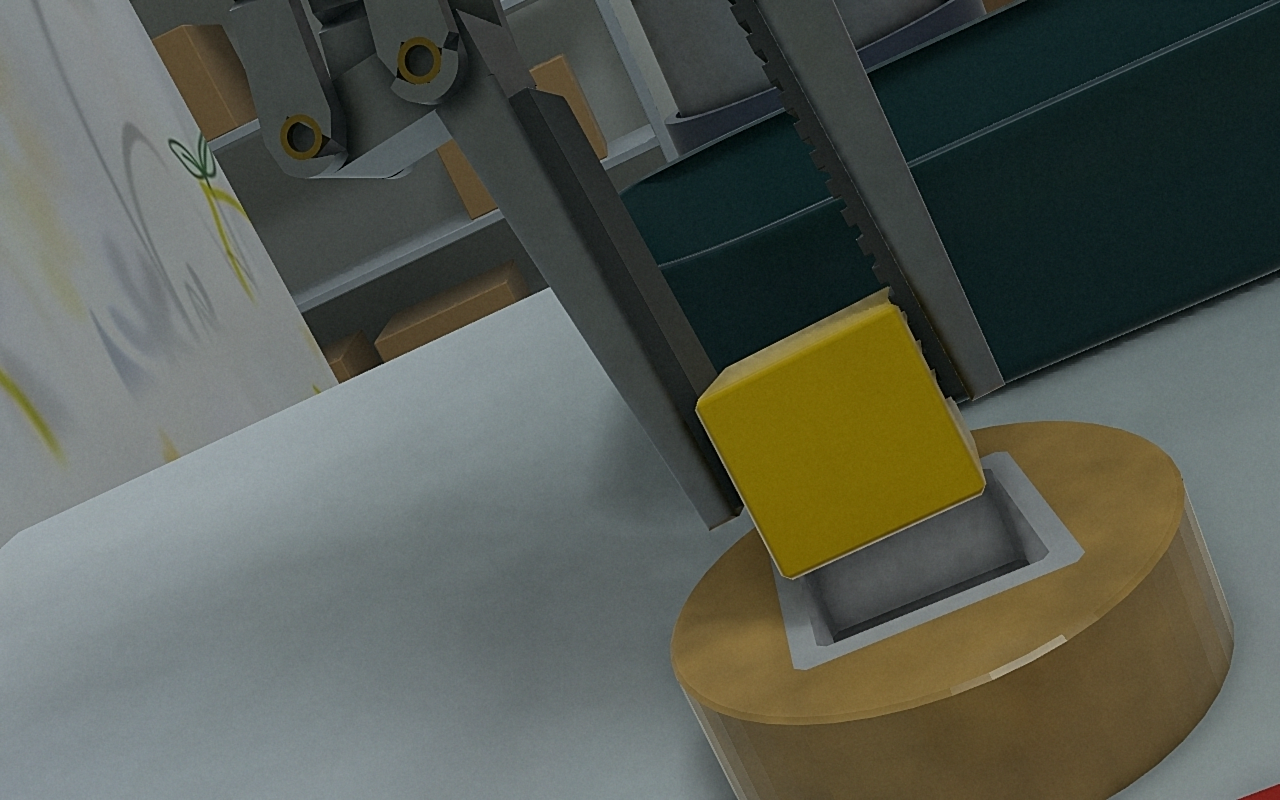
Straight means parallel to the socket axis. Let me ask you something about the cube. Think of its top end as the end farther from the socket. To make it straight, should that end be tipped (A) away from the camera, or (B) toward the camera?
B
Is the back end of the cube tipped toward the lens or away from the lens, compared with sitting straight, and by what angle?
Away from the lens, 11°
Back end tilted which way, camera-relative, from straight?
Away from the camera.
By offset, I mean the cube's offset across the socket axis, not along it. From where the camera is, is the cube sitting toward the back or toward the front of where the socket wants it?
back
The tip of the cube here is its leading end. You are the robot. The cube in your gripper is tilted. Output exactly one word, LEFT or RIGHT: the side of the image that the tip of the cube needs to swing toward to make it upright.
LEFT
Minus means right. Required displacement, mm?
-1 mm
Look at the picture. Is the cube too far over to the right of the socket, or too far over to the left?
left
